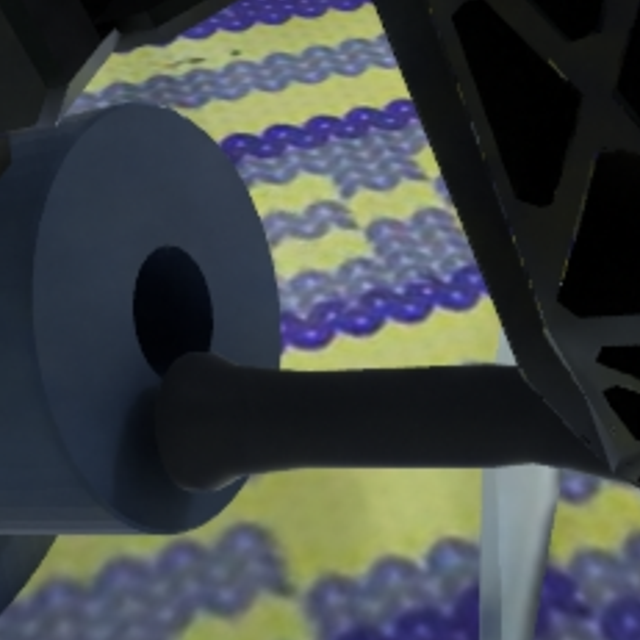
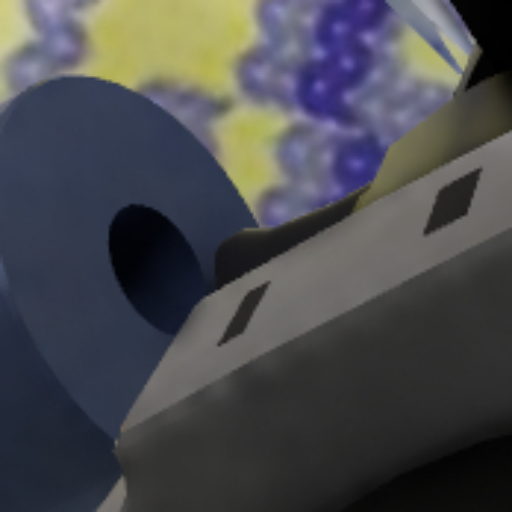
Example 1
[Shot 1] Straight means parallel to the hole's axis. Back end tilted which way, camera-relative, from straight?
Away from the camera.
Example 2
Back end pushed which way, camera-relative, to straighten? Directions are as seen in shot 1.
Toward the camera.
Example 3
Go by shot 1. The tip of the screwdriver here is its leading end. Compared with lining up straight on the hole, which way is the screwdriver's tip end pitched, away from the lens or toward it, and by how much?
Toward the lens, 2°
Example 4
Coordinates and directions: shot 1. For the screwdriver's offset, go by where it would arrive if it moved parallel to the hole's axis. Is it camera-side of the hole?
Yes.
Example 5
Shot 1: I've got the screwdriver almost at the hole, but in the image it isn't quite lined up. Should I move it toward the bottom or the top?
top
